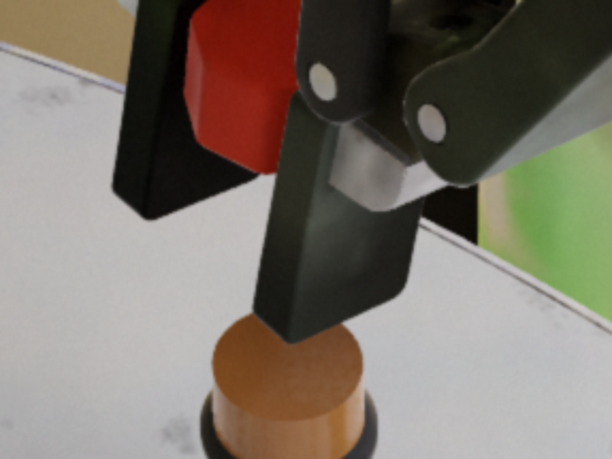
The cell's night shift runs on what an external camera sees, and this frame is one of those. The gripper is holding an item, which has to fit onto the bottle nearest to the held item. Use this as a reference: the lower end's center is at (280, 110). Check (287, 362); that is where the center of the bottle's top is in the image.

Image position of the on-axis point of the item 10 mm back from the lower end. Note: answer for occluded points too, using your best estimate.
(283, 51)
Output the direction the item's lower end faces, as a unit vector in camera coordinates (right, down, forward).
[-0.11, 0.71, 0.70]
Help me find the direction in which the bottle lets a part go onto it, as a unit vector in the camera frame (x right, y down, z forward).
[-0.06, 0.67, 0.74]
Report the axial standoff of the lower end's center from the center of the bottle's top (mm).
36 mm
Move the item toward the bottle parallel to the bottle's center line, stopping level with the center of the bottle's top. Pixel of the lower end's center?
(281, 298)
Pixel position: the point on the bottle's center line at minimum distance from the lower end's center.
(286, 175)
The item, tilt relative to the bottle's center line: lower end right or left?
left
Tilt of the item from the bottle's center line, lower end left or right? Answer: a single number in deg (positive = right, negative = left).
-3
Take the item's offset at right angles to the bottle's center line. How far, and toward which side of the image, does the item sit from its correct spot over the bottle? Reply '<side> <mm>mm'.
left 1mm
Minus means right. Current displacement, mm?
1 mm
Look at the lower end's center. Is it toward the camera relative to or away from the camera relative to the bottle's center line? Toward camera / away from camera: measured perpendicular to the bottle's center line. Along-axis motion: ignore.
away
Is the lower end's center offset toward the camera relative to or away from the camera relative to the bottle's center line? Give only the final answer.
away
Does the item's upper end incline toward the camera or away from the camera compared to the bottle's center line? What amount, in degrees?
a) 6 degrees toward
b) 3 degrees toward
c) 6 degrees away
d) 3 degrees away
d
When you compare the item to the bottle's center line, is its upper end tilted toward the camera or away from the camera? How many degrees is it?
away, 3 degrees
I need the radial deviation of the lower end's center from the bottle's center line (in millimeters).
11 mm
